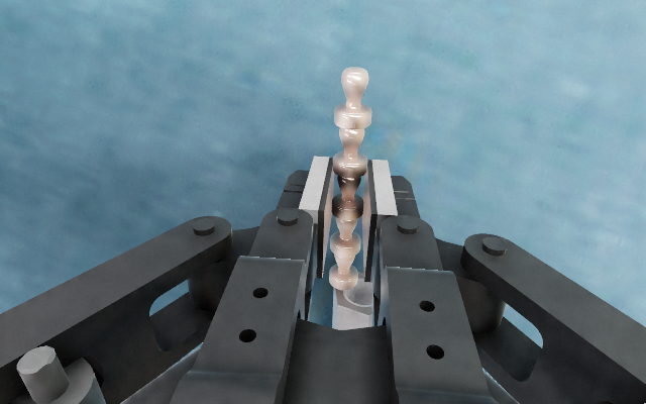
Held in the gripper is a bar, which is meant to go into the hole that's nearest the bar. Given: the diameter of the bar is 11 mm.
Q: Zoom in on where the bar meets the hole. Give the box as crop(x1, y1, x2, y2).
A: crop(270, 200, 410, 340)
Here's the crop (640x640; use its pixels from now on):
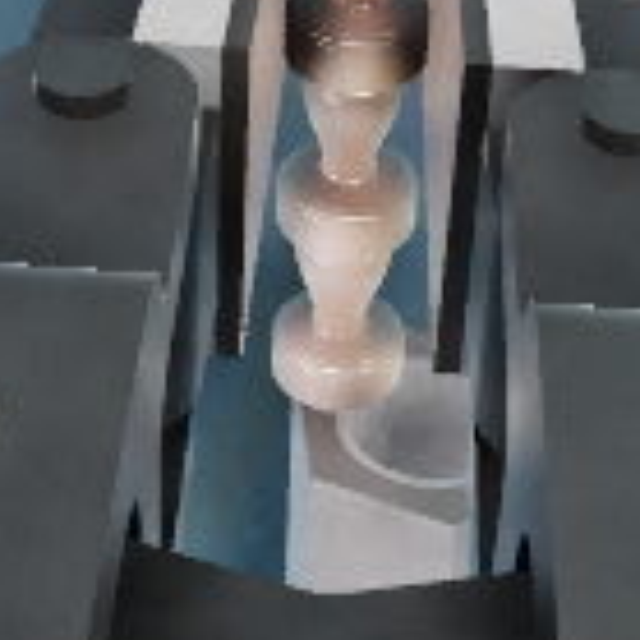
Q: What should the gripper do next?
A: Tilt the bar's rear end 2.7° away from the camera, pivoting on its leading end. Shift the bar 0.79 cm right and 0.40 cm toward the camera. Then guide it straight in.
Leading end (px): x=336, y=368
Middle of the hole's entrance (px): x=428, y=419
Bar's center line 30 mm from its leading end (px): x=353, y=77
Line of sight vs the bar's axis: 46.1°
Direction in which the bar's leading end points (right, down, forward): [-0.02, 0.84, 0.54]
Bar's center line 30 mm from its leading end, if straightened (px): x=352, y=66
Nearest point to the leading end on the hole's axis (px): x=429, y=409
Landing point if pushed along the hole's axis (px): x=336, y=378
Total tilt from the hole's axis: 2.8°
